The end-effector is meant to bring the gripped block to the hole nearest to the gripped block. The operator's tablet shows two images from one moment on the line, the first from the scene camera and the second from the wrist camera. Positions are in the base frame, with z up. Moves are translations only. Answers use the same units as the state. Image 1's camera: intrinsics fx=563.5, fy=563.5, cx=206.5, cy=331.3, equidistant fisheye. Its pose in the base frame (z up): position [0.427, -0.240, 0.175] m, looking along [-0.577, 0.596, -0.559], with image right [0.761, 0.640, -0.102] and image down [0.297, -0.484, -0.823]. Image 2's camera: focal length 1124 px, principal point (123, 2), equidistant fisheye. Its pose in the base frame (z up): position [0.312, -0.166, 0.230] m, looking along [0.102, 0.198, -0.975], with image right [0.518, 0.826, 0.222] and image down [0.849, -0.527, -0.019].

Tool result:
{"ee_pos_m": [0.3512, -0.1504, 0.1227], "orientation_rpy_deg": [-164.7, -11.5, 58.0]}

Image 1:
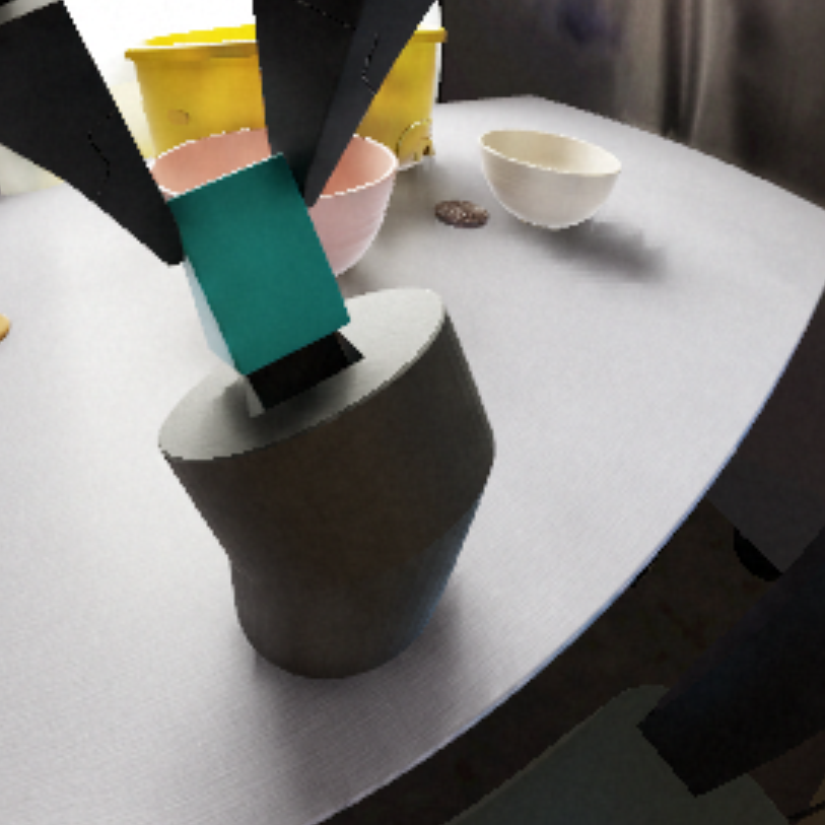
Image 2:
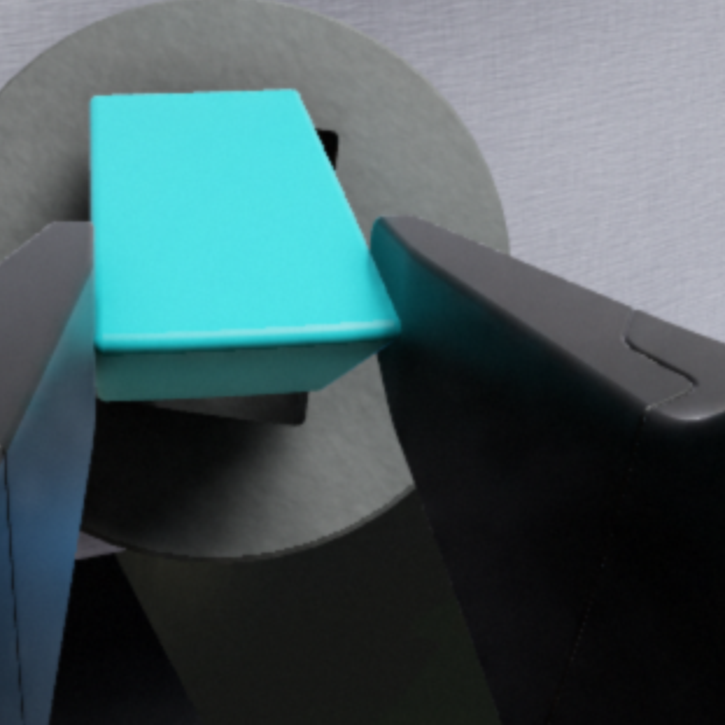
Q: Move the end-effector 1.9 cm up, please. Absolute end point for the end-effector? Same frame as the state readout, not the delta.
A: [0.3512, -0.1504, 0.1417]
